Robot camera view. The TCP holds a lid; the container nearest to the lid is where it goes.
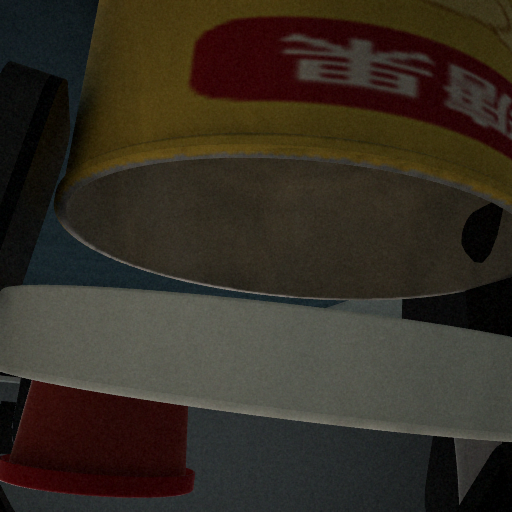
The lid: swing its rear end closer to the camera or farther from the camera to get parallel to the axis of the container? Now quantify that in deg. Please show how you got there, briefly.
If it were straight, the lid would be seen about 82° from end-on
It's seen about 87° from end-on
Its rear end leans 87 - 82 = 5° farther from the camera, so its leading end points closer to the camera
So: closer, 5°
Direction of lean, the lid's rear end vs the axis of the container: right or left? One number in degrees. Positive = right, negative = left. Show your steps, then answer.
Leading end at (283, 331)
10 mm back along its center line: (275, 403)
If it were straight, that would be at (277, 403)
The difference has a component of 2.0 px left
At about 7.21 px/mm, that's 2.0 / 7.21 = 0.3 mm
Its rear end leans asin(0.3 / 10) = 2° that way, so its leading end points right
So: -2
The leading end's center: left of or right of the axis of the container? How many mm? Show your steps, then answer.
Leading end at (283, 331), container at (292, 253)
Gap along the axis ≈ 13.1 mm
Pushed straight on, it lands at (290, 244)
Its miss has a component of 1.9 px left
Scale that way ≈ 6.58 px/mm
Offset = 1.9 / 6.58 = 0.3 mm
So: left, 0.3 mm
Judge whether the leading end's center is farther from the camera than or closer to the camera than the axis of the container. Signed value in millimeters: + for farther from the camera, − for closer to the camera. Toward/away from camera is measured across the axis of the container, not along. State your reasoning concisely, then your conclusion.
Leading end at (283, 331), container at (292, 253)
Gap along the axis ≈ 13.1 mm
Pushed straight on, it lands at (290, 244)
Its miss has a component of 8.7 px closer to the camera
Scale that way ≈ 1.83 px/mm
Offset = 8.7 / 1.83 = 4.8 mm
So: -4.8
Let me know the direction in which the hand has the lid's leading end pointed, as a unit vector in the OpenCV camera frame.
[0.12, -0.98, 0.18]
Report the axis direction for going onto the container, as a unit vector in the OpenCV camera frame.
[0.10, -0.96, 0.26]
